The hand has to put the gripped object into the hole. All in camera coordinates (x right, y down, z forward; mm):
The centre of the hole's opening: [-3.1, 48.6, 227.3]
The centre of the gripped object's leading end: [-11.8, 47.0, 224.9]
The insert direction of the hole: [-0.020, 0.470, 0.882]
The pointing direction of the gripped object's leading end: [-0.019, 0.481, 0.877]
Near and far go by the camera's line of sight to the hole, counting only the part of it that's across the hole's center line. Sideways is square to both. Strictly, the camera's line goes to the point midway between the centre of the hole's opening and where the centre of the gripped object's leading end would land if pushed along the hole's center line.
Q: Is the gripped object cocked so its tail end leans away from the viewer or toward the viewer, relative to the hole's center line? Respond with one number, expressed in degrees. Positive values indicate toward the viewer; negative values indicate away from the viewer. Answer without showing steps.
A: -1

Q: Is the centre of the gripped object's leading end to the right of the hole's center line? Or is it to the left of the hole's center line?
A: left

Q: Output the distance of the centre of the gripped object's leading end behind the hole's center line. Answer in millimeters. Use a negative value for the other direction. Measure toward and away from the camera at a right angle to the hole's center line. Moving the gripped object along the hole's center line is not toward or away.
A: 0.7
